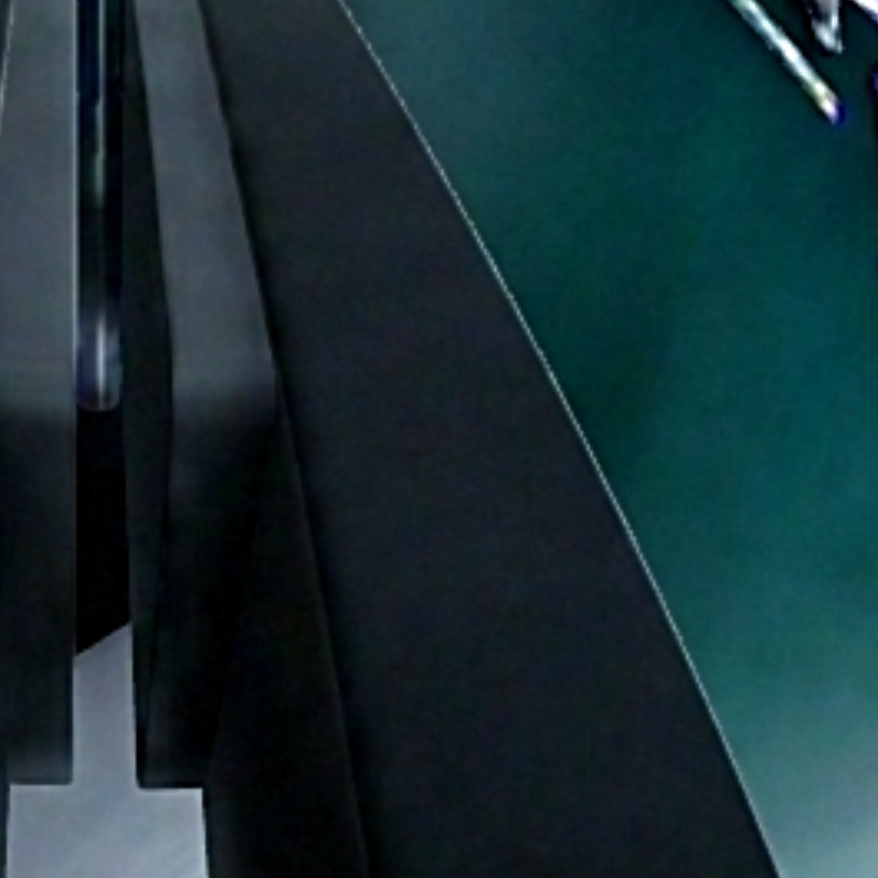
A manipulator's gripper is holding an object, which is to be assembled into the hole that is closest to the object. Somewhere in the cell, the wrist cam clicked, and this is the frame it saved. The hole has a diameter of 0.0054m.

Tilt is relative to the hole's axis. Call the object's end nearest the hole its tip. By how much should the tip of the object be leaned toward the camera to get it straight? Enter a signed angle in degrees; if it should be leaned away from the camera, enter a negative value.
-7°
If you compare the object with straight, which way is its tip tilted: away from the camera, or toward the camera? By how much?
Toward the camera, 7 degrees
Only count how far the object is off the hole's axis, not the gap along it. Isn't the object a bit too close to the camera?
No
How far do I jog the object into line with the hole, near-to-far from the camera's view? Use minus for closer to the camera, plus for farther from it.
-7.3 mm
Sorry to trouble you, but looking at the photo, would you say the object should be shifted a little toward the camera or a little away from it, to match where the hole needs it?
toward
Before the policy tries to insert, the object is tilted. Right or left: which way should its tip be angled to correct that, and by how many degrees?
Right, 2 degrees
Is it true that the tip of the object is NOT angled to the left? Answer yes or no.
no
